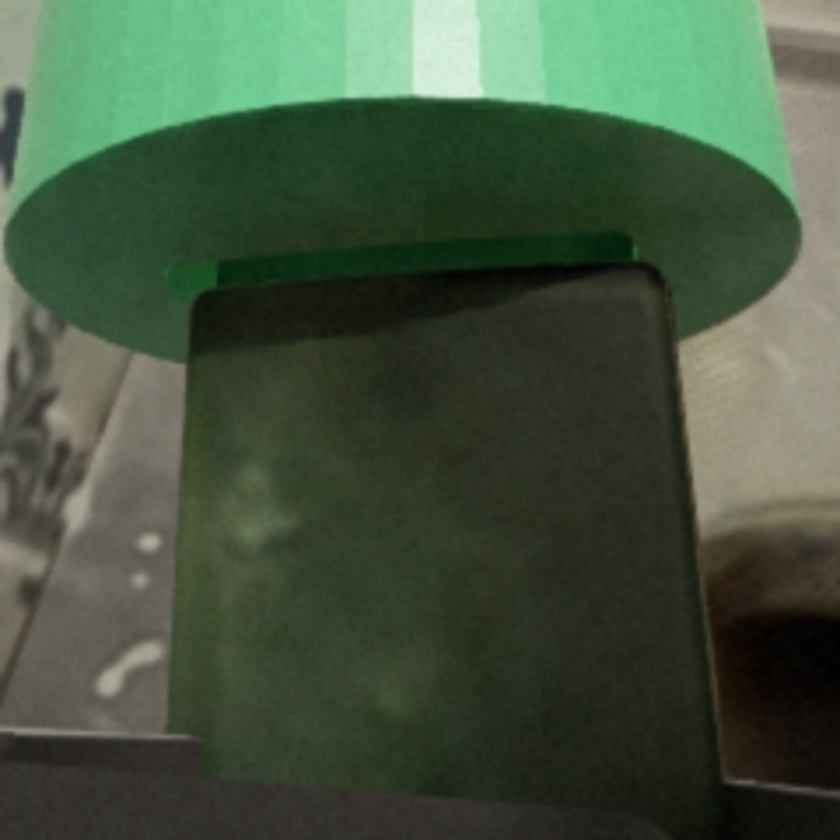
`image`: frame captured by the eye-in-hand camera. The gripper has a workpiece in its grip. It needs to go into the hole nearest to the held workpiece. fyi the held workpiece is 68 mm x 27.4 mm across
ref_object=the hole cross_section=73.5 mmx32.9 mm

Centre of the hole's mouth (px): (404, 282)
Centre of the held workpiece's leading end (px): (431, 288)
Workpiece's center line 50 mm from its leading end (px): (443, 669)
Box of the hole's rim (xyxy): [147, 224, 639, 329]
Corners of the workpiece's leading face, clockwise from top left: (185, 279), (661, 246), (657, 297), (238, 323)
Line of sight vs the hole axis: 70°
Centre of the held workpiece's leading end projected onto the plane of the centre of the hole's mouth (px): (430, 247)
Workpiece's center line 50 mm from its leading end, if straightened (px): (440, 668)
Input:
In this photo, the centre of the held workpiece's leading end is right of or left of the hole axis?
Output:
Right
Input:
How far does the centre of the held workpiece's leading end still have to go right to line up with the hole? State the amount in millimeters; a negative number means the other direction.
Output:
-4
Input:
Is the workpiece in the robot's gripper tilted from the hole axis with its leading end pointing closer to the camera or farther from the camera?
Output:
Closer
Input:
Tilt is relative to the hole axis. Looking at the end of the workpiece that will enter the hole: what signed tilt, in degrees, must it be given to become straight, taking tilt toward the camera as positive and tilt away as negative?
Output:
-4°
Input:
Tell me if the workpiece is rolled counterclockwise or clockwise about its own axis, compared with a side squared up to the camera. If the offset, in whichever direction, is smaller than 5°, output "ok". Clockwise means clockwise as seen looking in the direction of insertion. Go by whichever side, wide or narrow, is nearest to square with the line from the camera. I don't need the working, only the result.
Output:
Counterclockwise
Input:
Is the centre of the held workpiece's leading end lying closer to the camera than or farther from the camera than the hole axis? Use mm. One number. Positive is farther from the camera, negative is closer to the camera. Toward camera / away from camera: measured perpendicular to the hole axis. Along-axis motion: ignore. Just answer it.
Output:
-15
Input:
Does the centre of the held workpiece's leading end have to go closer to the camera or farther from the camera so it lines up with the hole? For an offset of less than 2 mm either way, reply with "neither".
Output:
Farther
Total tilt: 4°
